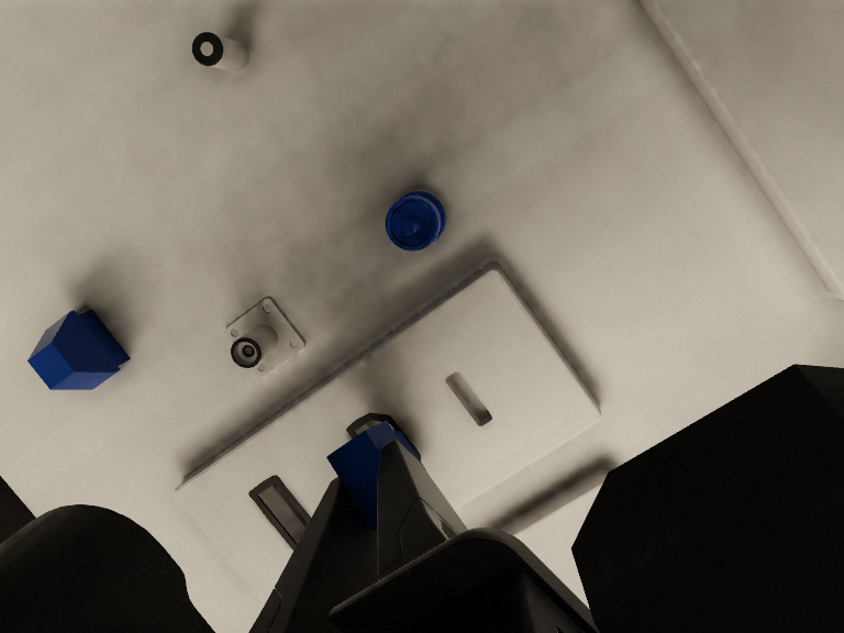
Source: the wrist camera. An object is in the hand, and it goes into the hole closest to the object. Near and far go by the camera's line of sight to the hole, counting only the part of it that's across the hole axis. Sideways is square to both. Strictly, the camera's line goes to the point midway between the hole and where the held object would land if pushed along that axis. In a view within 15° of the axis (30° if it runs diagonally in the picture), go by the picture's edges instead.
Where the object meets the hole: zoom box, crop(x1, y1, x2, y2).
crop(310, 360, 490, 540)
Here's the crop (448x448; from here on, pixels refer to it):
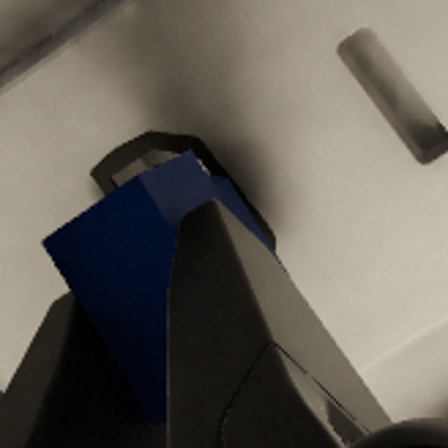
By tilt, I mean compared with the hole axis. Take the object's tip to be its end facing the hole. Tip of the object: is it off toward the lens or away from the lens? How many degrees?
Away from the lens, 8°
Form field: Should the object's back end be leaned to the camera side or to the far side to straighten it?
The back end should be leaned 8° to the far side.
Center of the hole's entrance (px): (192, 219)
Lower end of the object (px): (230, 246)
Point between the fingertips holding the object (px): (161, 284)
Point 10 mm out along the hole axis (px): (176, 257)
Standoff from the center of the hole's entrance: 4.9 mm
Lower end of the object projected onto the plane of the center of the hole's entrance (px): (236, 228)
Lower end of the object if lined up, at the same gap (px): (184, 238)
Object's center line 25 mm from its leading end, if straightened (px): (190, 355)
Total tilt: 16°
